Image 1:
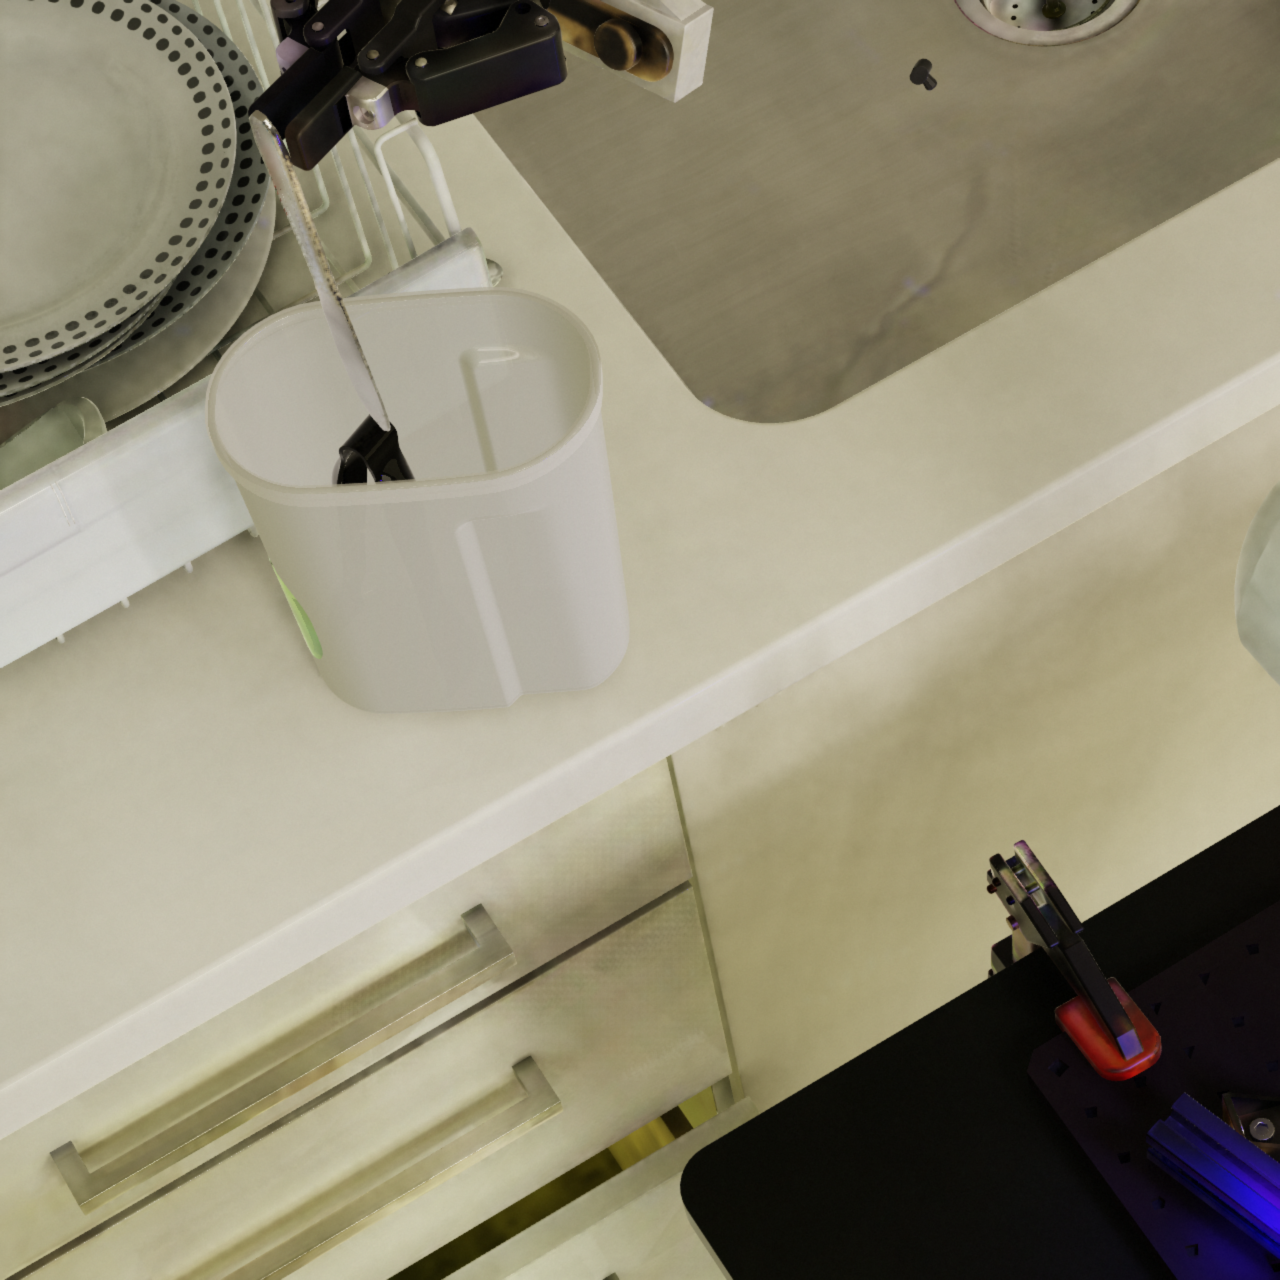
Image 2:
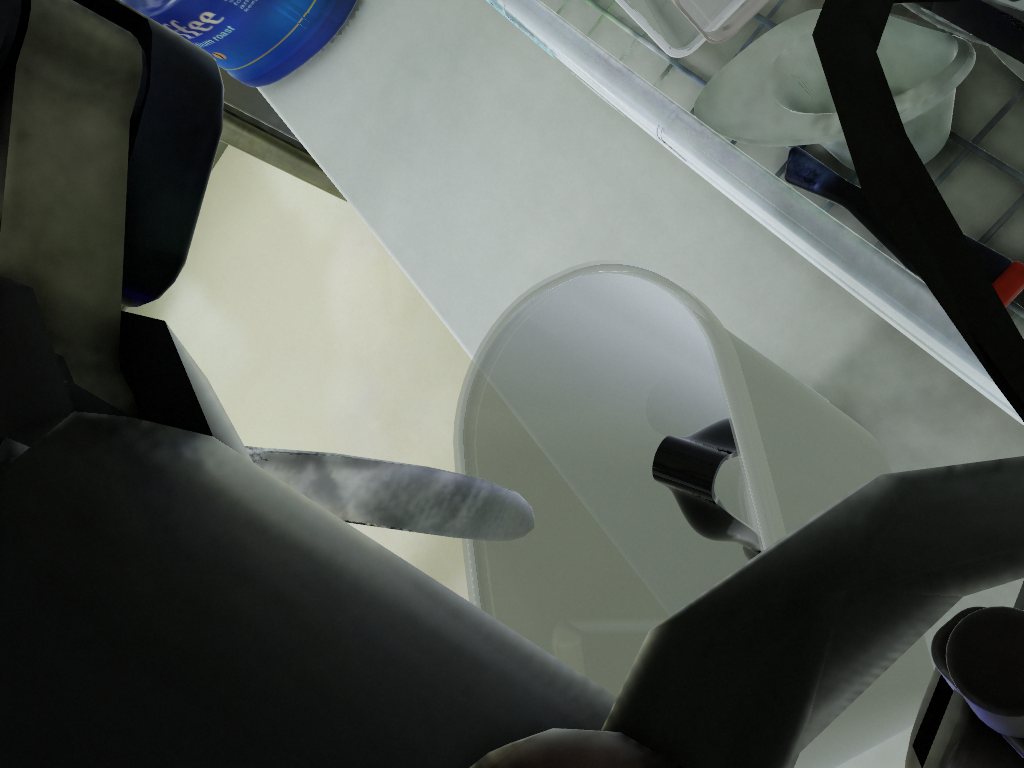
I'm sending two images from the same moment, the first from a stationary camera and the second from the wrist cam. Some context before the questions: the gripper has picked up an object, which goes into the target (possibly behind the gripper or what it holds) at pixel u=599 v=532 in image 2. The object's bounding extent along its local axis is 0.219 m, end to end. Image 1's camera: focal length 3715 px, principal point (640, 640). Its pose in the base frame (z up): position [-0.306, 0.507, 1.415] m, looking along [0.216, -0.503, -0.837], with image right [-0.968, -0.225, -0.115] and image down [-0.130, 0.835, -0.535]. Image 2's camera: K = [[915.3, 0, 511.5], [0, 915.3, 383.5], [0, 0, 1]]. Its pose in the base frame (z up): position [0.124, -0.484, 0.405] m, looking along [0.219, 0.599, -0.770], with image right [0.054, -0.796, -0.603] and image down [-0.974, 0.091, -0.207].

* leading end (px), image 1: (384, 428)
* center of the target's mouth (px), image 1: (402, 389)
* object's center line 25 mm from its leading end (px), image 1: (371, 397)
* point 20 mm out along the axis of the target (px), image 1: (394, 361)
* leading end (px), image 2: (532, 526)
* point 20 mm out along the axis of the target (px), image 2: (560, 526)
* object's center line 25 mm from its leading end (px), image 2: (475, 517)
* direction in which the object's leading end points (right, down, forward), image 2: [0.66, 0.21, 0.72]
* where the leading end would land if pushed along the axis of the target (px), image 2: (537, 526)
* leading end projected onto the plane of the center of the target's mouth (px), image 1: (385, 431)

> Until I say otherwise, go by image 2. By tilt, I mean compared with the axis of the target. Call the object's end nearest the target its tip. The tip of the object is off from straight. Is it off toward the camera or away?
toward

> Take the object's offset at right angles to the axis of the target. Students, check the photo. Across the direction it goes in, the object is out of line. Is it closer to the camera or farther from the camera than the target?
Farther

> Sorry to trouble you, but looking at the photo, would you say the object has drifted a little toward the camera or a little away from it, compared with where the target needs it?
away
